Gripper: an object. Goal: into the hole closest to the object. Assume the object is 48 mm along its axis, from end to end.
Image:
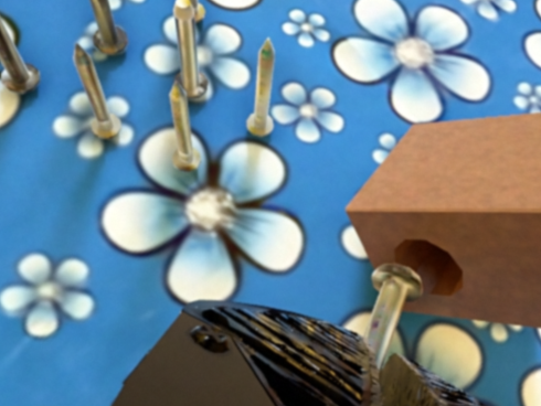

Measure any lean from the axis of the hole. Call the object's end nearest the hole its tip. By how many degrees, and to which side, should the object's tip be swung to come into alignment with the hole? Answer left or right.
11 degrees, right
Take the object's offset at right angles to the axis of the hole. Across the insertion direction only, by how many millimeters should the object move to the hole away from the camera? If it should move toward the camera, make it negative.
-6 mm
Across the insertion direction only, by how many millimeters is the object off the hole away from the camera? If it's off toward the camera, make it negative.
+6 mm
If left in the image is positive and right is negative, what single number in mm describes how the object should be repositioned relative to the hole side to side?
-4 mm
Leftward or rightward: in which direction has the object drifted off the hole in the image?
Leftward
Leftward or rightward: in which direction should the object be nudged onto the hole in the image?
Rightward
